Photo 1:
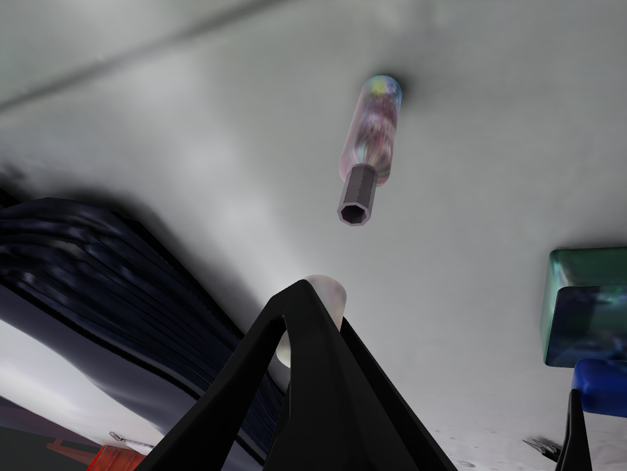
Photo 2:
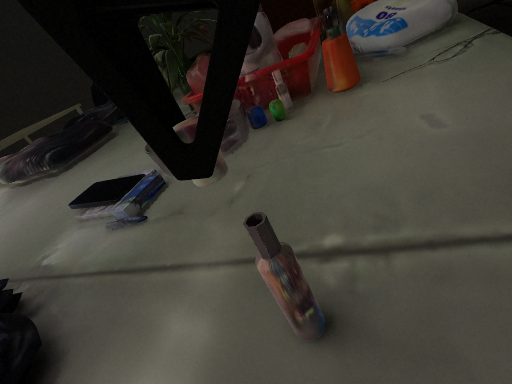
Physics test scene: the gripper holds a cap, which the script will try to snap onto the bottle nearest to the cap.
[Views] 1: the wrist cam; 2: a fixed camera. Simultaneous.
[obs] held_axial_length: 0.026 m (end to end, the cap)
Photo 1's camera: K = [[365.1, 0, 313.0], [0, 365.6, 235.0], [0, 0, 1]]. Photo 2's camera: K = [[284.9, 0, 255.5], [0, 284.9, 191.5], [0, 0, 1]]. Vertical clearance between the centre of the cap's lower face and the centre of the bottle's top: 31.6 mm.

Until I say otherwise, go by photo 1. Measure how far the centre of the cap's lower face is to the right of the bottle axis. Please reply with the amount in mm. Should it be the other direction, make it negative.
-4.2
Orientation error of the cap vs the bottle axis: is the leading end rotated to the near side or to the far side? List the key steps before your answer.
If it were straight, the cap would be seen about 56° from end-on
It's seen about 53° from end-on
Its back end leans 56 - 53 = 3° to the near side, so its leading end points to the far side
Final answer: Far side
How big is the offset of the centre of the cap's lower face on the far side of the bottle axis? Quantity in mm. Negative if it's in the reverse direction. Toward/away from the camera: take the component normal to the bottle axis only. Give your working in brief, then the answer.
Photo 1: leading end at [322, 289], bottle at [353, 214]
Photo 2: leading end at [212, 177], bottle at [254, 219]
Let g be the gap along the axis, d the offset away from photo 1's camera, and s the offset to the right in photo 1
s ≈ -4.2 mm
In photo 1 it looks 26.5 mm out along the axis: 0.69 g + 0.73 d + 0.02 s = 26.5
In photo 2 it looks 25.7 mm out along the axis: 0.81 g - 0.31 d - 0.5 s = 25.7
Solving: g = 31.6 mm, d = 6.5 mm
Final answer: 6.5
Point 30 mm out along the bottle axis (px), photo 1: [339, 277]
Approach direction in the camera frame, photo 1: [0.23, -0.71, 0.67]
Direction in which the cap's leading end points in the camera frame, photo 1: [0.23, -0.67, 0.71]
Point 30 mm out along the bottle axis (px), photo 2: [229, 172]
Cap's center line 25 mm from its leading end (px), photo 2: [186, 125]
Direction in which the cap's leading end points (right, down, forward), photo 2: [0.35, 0.81, 0.48]
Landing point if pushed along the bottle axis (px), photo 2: [240, 227]
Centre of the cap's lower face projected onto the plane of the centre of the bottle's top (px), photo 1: [339, 224]
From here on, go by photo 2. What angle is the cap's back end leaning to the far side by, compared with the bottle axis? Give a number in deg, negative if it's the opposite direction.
2
